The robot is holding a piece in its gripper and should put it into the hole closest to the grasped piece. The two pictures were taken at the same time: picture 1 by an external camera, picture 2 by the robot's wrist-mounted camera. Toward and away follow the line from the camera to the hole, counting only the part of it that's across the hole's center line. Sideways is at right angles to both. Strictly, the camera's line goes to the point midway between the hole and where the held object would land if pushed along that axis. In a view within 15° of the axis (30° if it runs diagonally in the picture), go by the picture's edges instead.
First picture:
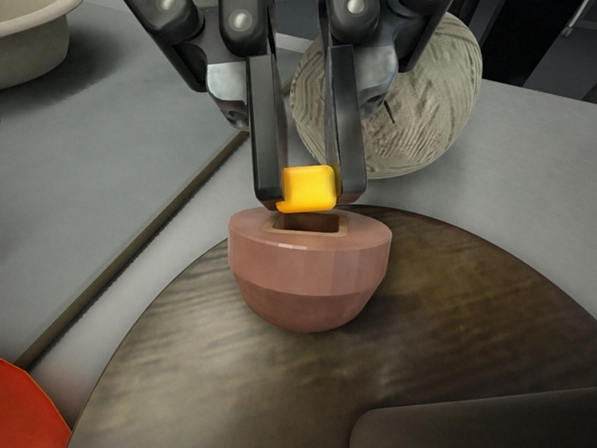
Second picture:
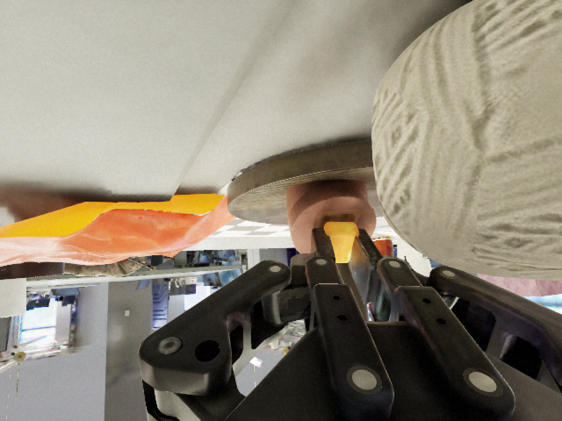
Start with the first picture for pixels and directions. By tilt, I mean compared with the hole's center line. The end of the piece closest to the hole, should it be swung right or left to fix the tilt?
It should be swung left.
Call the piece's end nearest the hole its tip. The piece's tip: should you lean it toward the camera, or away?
away
